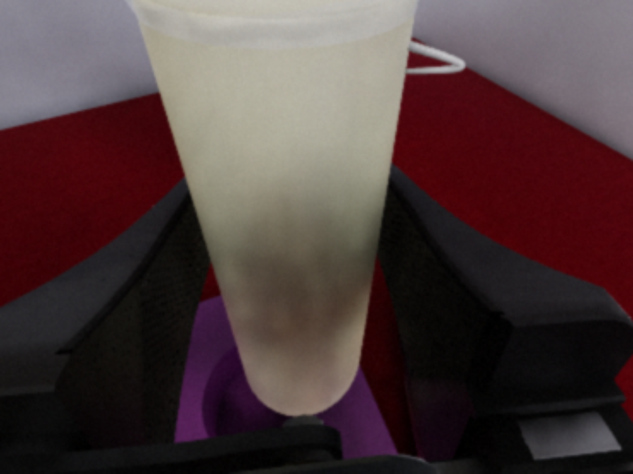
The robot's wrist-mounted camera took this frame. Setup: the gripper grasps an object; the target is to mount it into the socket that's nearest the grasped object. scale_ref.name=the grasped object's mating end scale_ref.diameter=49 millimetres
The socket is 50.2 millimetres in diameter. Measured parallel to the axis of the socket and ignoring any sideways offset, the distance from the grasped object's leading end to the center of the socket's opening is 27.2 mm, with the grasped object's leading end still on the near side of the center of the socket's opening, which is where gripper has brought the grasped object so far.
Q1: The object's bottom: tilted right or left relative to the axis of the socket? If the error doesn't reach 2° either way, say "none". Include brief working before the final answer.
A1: Bottom at (302, 349)
50 mm back along its center line: (298, 285)
If it were straight, that would be at (297, 288)
The difference has a component of 1.8 px right
At about 2.94 px/mm, that's 1.8 / 2.94 = 0.6 mm
Its upper end leans asin(0.6 / 50) = 1° that way, so its bottom points left
Answer: none
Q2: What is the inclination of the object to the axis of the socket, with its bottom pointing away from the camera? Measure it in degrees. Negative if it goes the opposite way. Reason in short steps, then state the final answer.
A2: If it were straight, the object would be seen about 22° from end-on
It's seen about 23° from end-on
Its upper end leans 23 - 22 = 1° away from the camera, so its bottom points toward the camera
Answer: -1
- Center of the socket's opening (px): (258, 392)
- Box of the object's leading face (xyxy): [244, 296, 359, 417]
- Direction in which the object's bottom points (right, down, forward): [-0.03, 0.79, 0.62]
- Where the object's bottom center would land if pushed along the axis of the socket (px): (304, 373)
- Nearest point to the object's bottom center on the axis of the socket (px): (251, 369)
